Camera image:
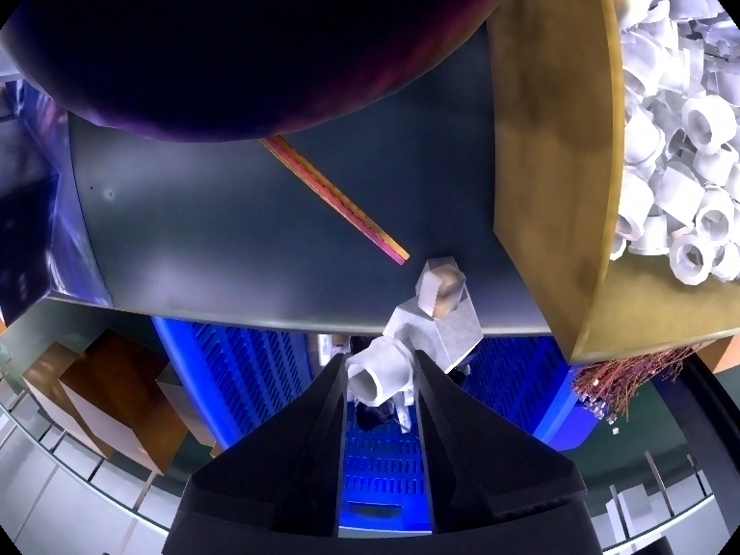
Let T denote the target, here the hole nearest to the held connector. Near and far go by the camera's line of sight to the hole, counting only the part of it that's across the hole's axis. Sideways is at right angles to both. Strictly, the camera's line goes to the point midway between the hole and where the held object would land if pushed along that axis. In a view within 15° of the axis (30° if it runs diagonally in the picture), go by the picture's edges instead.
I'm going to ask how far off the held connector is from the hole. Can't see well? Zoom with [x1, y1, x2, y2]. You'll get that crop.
[320, 280, 490, 450]
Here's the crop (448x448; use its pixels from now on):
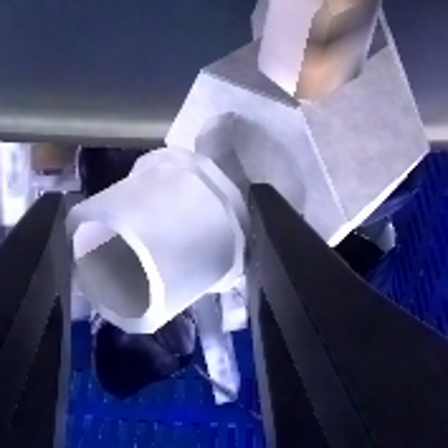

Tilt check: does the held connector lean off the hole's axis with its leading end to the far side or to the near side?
far side

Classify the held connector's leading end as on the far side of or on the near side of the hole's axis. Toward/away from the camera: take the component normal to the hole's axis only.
near side

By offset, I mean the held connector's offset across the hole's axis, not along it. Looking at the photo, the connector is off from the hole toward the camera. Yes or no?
Yes

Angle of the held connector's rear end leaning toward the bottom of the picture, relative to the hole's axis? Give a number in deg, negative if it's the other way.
0

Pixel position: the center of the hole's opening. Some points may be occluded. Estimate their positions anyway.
(247, 179)

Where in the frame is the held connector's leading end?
(192, 218)

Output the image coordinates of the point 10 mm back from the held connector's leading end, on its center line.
(146, 248)

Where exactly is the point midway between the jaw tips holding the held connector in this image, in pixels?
(157, 219)

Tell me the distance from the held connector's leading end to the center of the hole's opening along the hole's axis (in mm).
17.0

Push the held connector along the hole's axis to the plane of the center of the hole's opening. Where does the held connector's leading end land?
(264, 168)

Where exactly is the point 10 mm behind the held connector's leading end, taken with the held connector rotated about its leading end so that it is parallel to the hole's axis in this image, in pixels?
(144, 250)

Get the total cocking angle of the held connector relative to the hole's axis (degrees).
5
